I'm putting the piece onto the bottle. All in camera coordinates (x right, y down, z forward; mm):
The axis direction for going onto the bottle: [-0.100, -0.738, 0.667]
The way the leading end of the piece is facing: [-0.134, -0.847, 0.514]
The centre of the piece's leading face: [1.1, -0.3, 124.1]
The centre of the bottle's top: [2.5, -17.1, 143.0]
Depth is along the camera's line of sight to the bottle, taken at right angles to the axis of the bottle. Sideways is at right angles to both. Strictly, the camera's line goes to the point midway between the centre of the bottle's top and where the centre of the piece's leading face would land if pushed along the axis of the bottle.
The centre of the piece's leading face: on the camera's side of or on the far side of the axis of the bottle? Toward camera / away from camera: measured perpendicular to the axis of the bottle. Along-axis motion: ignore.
camera's side

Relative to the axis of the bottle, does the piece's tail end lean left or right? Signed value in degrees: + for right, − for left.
1

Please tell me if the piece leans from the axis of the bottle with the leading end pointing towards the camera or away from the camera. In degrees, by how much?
11° towards

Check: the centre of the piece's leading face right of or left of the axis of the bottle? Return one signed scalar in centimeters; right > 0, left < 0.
-0.3
